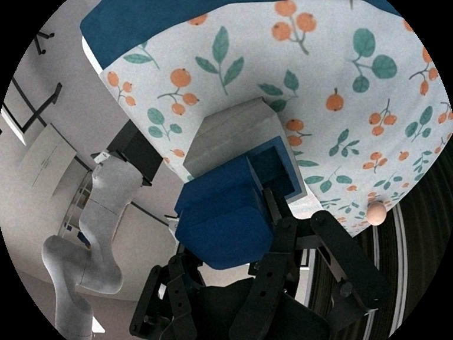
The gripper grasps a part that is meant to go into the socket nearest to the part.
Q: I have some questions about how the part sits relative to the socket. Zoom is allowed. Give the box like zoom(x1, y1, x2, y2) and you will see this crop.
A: zoom(120, 90, 330, 300)
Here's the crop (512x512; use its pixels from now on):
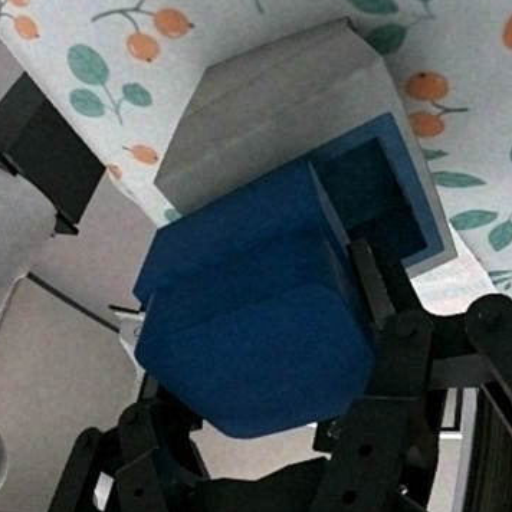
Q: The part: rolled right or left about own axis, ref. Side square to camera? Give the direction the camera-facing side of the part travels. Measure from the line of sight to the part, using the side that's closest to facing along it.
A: Left
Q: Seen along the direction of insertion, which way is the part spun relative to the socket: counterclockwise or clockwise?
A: It's spun clockwise.
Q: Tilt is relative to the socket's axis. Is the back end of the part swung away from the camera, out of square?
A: No
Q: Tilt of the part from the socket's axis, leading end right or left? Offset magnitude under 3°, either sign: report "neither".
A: neither
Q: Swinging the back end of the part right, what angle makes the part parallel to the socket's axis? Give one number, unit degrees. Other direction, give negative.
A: -1
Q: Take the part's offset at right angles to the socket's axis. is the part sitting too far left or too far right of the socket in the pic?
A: too far left
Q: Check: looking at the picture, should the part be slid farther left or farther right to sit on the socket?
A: Farther right
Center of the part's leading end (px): [267, 256]
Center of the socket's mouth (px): [337, 231]
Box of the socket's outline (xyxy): [228, 134, 428, 301]
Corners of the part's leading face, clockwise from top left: [155, 228], [305, 154], [369, 279], [238, 331]
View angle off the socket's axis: 41°
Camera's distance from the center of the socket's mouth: 16.2 cm
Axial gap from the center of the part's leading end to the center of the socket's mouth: 11 mm
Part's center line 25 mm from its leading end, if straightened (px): [268, 306]
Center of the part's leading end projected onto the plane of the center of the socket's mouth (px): [267, 238]
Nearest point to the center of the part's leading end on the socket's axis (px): [342, 248]
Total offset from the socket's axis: 29 mm
